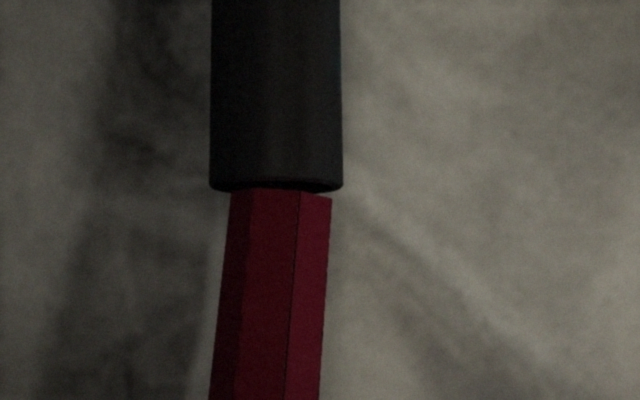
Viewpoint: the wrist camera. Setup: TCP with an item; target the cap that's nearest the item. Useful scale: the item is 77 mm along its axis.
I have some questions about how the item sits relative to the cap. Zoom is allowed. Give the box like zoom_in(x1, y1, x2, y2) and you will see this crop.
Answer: zoom_in(160, 90, 470, 400)
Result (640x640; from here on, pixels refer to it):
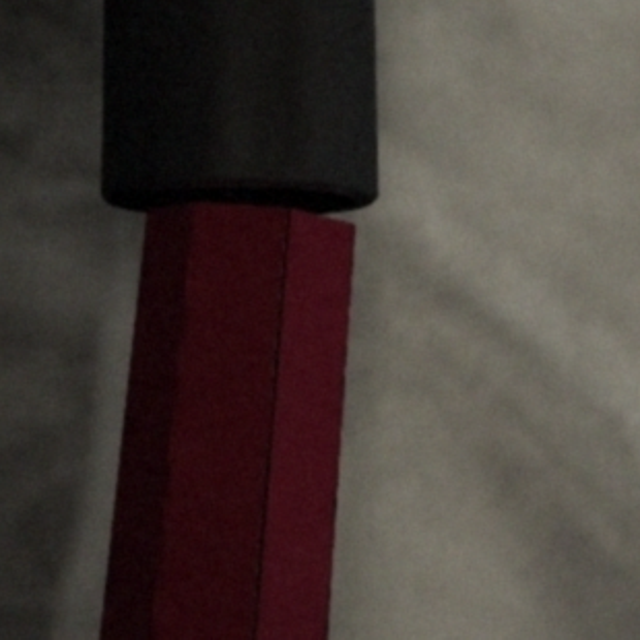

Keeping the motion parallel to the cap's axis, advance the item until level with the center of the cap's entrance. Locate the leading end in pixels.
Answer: [255, 198]

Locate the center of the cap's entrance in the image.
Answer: [242, 203]

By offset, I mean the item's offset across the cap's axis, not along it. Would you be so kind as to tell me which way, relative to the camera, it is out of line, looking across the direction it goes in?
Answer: Toward the camera

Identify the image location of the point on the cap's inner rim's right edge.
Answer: [357, 203]

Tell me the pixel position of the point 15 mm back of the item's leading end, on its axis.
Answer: [231, 484]

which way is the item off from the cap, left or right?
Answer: right

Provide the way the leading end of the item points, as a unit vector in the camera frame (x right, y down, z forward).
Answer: [0.07, -0.98, 0.17]

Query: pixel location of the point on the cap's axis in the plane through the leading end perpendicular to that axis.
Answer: [242, 227]

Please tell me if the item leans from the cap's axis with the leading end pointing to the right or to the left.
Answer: Right

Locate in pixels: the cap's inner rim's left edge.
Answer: [124, 202]

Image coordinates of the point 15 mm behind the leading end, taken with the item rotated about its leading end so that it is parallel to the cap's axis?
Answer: [255, 482]

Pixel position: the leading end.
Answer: [255, 224]

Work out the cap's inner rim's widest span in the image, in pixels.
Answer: 232

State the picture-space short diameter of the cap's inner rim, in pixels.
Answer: 30

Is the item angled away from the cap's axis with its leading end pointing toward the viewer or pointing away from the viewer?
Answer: Away

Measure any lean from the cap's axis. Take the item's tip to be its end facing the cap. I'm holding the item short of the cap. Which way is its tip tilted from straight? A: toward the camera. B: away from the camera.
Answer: B
